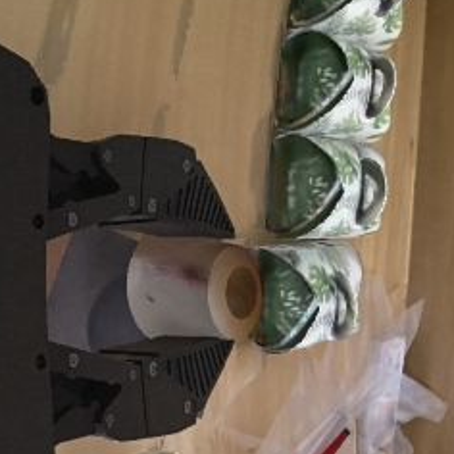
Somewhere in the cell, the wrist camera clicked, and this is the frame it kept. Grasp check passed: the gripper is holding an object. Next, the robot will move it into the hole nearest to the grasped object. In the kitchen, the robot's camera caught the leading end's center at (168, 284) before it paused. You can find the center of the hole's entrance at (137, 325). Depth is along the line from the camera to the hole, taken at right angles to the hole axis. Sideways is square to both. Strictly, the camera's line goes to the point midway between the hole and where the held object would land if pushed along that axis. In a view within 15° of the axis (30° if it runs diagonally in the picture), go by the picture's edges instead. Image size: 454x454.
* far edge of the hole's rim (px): (178, 345)
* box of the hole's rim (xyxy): [87, 270, 184, 378]
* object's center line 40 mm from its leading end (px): (236, 284)
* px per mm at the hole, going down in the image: 2.0
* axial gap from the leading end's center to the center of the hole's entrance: 21.4 mm
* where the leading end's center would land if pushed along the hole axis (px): (149, 276)
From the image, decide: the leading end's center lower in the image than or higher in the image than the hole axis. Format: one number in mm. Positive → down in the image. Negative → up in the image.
-24.1
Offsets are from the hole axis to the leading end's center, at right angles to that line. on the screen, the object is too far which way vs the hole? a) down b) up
b
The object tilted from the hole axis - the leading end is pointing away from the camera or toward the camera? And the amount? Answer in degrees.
toward, 12°
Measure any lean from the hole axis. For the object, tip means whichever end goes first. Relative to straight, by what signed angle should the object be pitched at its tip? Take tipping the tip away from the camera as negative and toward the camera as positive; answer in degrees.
-12°
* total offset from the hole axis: 25.0 mm
